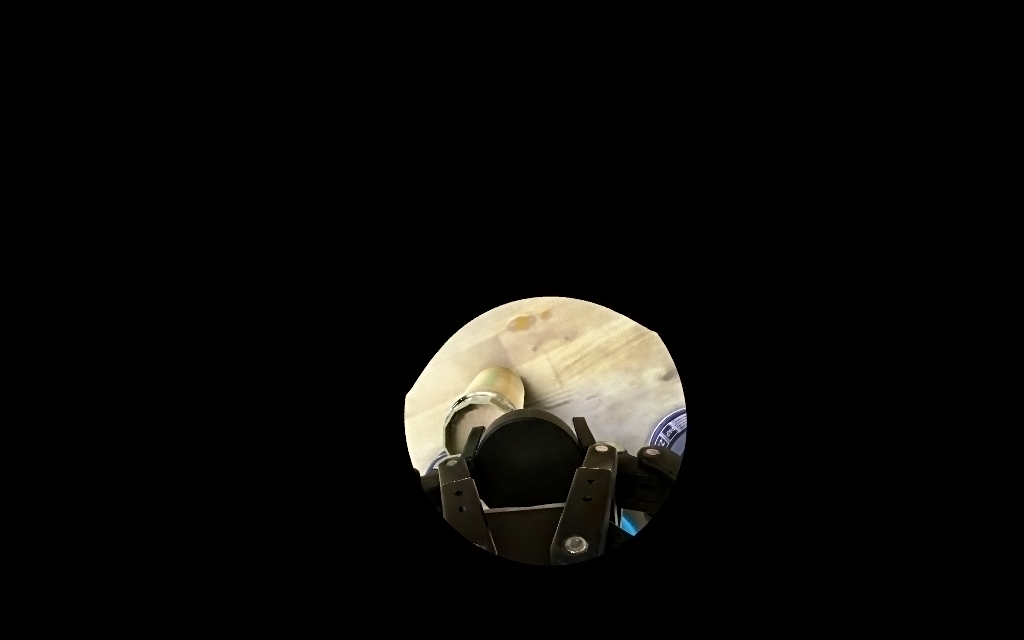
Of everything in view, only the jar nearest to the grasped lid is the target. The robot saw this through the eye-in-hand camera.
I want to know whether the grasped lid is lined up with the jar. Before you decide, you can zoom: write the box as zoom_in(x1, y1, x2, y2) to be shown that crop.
zoom_in(340, 320, 650, 630)
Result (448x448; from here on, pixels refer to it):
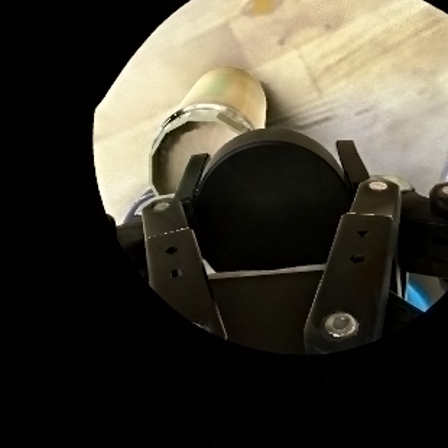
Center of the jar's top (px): (202, 171)
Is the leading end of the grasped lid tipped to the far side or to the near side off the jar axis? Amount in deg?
0°
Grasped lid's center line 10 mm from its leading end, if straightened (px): (273, 216)
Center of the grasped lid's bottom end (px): (273, 200)
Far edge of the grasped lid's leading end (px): (257, 271)
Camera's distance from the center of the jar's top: 19.7 cm
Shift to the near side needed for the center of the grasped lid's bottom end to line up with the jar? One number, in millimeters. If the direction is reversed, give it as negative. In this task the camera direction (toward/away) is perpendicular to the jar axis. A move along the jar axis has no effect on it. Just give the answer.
-8.0
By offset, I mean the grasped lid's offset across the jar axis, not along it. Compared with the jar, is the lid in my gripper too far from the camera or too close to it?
It's too close to the camera.
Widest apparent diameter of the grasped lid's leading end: 152 px
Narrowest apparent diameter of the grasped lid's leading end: 144 px
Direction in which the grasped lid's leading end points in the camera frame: [0.07, -0.06, 1.00]
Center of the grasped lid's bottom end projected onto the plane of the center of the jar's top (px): (274, 167)
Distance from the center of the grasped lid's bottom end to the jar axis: 28.6 mm
